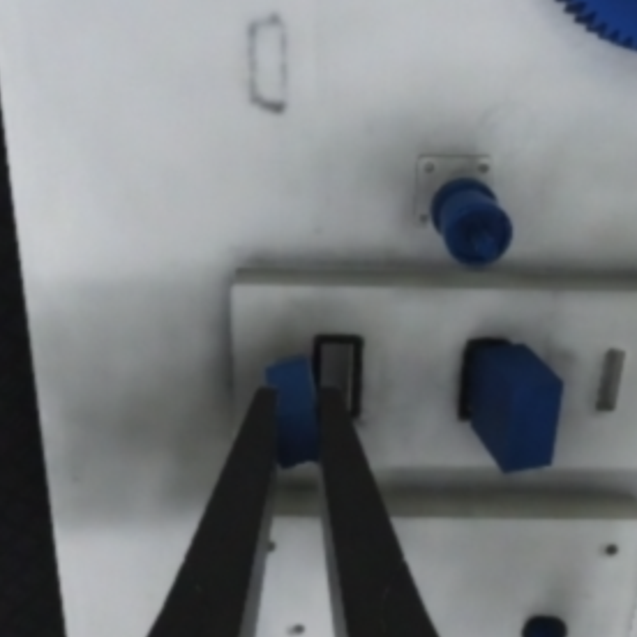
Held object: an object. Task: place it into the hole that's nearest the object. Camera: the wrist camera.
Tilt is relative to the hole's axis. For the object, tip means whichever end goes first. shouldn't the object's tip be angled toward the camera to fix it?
yes

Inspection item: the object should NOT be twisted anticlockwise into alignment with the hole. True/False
True

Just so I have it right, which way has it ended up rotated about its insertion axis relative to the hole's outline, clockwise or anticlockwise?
Anticlockwise

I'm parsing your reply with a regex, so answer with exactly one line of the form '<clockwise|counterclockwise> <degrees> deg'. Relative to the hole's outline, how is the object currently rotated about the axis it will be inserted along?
counterclockwise 15 deg

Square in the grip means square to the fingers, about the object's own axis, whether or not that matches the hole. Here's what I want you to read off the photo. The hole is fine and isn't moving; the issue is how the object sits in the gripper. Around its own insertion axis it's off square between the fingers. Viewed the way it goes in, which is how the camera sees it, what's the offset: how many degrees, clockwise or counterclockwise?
15 degrees counterclockwise

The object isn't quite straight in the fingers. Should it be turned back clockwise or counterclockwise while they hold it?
It should be turned back clockwise, 15 degrees.

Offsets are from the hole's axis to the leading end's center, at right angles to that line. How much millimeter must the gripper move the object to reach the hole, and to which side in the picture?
8.6 mm to the right

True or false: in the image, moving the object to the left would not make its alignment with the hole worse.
False

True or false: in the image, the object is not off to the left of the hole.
False
